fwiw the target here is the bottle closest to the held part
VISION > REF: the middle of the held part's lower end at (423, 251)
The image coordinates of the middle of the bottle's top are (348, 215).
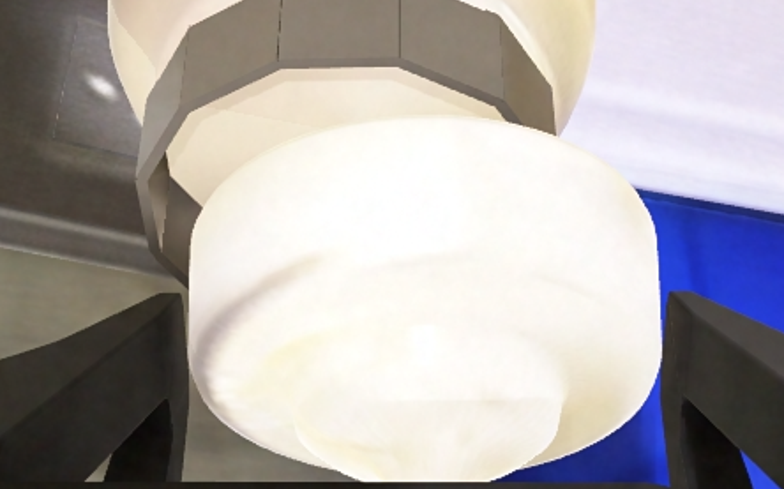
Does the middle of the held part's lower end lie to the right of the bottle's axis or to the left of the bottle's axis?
Right
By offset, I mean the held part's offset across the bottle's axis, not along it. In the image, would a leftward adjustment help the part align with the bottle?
Yes
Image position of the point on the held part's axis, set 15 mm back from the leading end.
(425, 368)
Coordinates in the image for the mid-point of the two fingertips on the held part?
(423, 342)
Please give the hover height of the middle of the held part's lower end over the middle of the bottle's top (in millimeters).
5.5
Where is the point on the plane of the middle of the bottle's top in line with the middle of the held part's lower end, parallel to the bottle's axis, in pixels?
(423, 216)
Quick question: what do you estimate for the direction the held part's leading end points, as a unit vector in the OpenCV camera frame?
[0.01, -0.88, 0.48]
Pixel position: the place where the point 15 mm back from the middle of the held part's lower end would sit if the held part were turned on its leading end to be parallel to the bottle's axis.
(425, 353)
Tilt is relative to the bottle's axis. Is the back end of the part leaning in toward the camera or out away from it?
away
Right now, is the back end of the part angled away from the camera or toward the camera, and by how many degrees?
Away from the camera, 11 degrees
